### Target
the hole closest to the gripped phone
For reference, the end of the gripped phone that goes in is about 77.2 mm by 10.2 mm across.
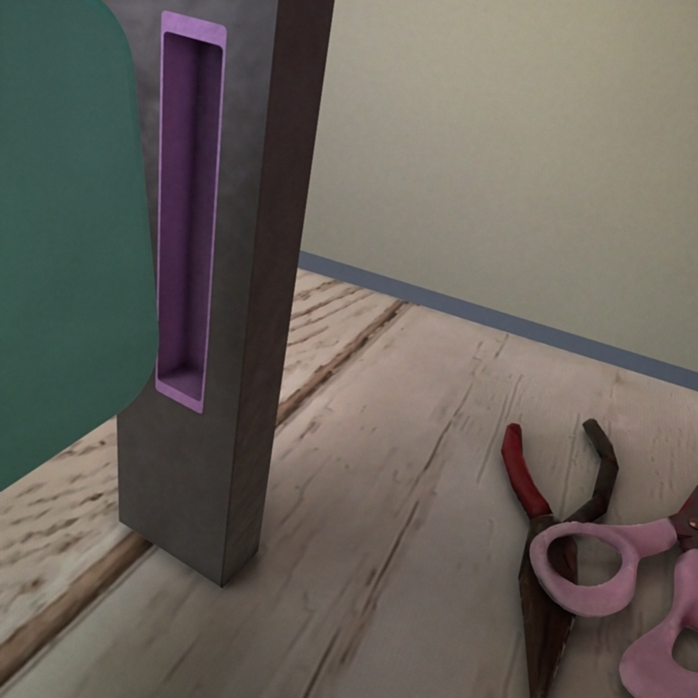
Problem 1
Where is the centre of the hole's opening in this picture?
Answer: [185, 240]
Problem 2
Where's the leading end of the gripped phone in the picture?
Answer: [131, 211]
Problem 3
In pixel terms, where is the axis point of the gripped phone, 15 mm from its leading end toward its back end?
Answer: [61, 239]
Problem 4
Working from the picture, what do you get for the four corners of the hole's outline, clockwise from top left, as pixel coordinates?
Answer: [163, 30], [224, 46], [202, 403], [157, 379]
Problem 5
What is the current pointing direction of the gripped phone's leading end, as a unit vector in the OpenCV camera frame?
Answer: [0.54, -0.46, 0.70]
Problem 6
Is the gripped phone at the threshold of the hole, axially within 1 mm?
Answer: no
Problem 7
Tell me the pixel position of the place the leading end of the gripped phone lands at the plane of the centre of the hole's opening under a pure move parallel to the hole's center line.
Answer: [202, 191]
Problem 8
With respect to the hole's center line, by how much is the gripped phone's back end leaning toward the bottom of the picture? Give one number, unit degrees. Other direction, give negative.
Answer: 5
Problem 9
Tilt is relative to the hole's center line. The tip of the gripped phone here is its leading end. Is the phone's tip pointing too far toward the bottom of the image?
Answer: No
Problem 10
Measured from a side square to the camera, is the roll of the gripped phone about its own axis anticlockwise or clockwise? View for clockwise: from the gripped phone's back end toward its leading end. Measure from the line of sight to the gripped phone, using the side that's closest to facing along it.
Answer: clockwise
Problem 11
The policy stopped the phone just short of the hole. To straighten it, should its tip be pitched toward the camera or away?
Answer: Its tip should be pitched away from the camera.
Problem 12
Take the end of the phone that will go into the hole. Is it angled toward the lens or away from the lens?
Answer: Toward the lens
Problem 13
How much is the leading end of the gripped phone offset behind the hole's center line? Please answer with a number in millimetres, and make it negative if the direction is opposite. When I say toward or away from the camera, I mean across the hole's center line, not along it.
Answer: -10
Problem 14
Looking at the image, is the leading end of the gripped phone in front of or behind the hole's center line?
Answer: in front
